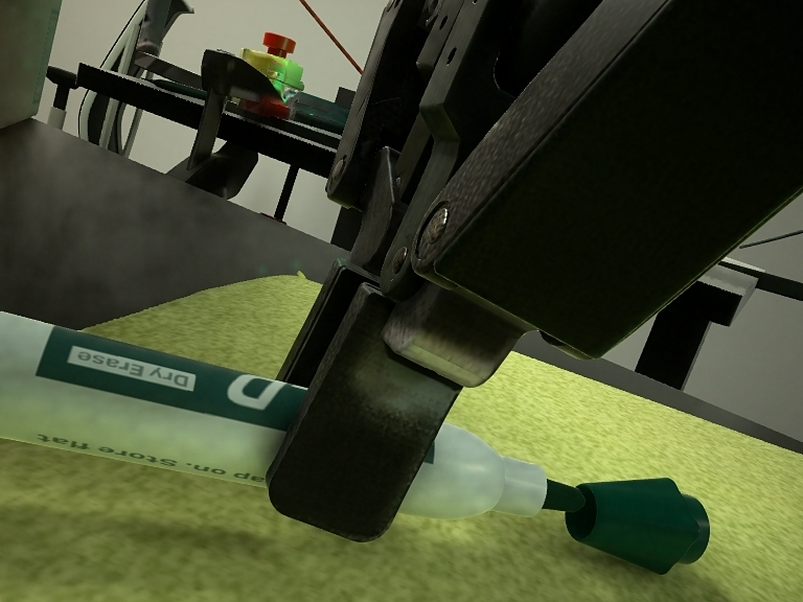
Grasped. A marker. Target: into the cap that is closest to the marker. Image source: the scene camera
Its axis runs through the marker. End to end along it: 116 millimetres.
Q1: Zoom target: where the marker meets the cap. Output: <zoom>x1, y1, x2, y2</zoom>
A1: <zoom>400, 242, 760, 602</zoom>
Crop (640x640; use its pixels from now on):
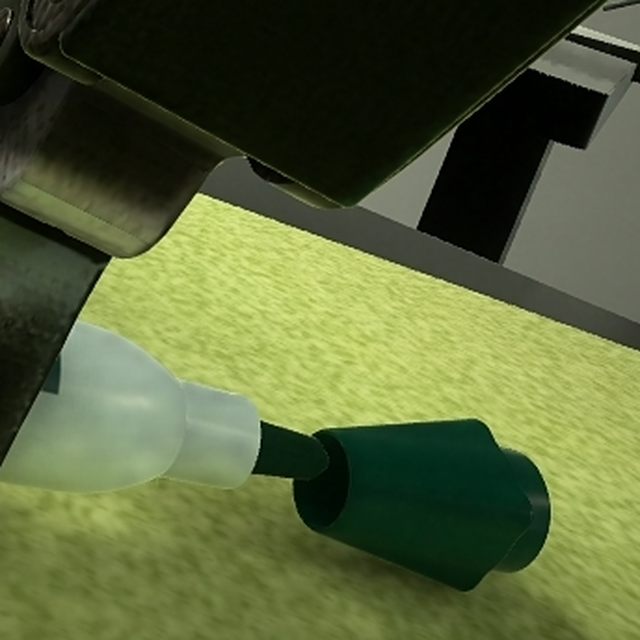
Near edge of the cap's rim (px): x=349, y=485
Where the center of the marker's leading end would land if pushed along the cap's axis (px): x=384, y=471
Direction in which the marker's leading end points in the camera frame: [0.90, 0.27, 0.34]
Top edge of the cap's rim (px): x=325, y=433
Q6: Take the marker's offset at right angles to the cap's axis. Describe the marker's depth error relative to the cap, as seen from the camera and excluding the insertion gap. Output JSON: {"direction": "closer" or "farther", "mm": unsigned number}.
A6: {"direction": "closer", "mm": 11.8}
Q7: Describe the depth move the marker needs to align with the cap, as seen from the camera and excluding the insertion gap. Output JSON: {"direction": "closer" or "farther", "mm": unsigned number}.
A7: {"direction": "farther", "mm": 11.8}
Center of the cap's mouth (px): x=321, y=480
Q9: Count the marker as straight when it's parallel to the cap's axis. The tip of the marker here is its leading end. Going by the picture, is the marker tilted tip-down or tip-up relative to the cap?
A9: tip-down
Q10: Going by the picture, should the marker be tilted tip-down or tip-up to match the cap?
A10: tip-up
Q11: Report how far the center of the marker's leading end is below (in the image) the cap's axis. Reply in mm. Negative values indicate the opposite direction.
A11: -2.1
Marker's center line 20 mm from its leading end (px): x=169, y=427
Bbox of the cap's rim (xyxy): [294, 433, 349, 527]
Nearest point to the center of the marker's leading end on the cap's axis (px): x=264, y=471
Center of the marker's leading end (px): x=325, y=461
